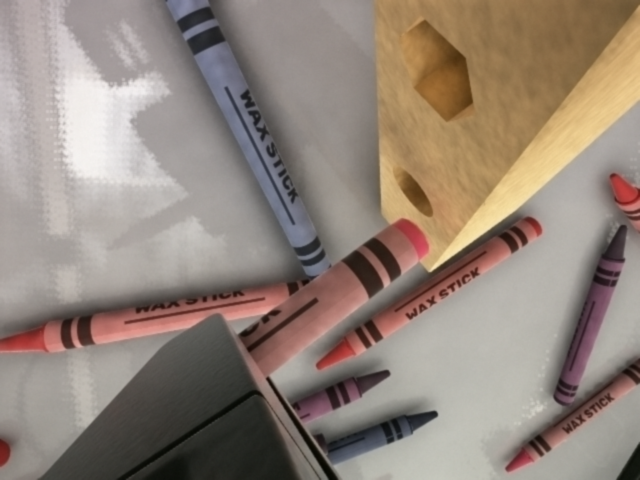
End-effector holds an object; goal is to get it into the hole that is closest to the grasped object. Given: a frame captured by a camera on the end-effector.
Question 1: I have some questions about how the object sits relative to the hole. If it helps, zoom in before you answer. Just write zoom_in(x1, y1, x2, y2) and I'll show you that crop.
zoom_in(270, 60, 570, 360)
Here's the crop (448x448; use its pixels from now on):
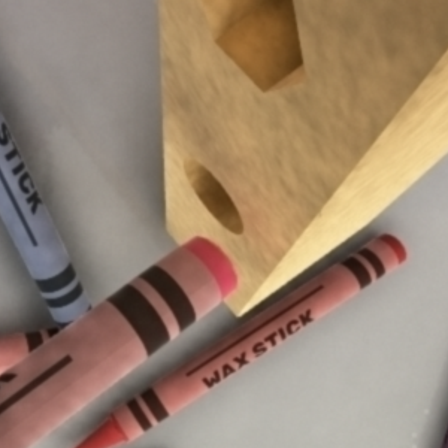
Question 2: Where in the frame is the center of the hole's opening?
[212, 196]
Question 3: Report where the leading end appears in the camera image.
[216, 261]
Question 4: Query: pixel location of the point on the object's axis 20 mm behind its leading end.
[82, 360]
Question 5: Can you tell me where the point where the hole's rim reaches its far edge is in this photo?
[203, 205]
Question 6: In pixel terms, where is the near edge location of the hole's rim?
[222, 186]
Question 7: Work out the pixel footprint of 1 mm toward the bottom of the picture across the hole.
7.5
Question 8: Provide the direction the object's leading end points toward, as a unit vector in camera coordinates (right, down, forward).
[0.81, -0.56, 0.18]
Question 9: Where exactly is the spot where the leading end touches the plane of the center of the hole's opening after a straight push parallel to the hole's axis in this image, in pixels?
[258, 231]
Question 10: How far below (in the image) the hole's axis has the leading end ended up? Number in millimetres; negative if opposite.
+7
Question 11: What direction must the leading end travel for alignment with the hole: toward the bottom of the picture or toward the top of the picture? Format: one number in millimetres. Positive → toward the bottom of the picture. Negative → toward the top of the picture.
-7
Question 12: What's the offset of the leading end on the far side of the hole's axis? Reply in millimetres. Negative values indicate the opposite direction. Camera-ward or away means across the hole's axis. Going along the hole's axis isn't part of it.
-7
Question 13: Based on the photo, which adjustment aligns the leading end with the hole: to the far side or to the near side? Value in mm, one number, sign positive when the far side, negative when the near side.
+7
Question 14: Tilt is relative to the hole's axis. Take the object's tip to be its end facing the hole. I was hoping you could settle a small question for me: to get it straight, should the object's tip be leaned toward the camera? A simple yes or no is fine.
Yes
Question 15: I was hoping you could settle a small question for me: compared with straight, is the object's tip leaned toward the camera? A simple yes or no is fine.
No
